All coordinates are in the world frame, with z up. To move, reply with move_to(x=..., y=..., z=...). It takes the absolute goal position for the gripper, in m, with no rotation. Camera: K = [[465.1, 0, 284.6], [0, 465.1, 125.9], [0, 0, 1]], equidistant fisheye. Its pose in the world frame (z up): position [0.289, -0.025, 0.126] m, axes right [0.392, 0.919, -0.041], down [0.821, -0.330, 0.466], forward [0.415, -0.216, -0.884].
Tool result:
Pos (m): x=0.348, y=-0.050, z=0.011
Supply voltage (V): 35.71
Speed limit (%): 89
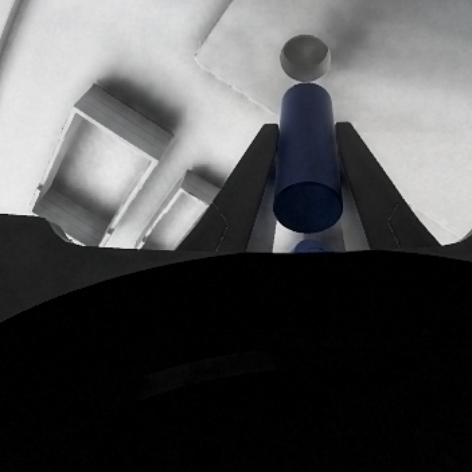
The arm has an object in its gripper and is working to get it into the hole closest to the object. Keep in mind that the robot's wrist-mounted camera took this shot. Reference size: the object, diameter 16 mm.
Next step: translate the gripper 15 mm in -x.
move_to(x=0.333, y=-0.050, z=0.011)
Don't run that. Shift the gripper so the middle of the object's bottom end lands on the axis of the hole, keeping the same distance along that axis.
move_to(x=0.339, y=-0.047, z=0.011)
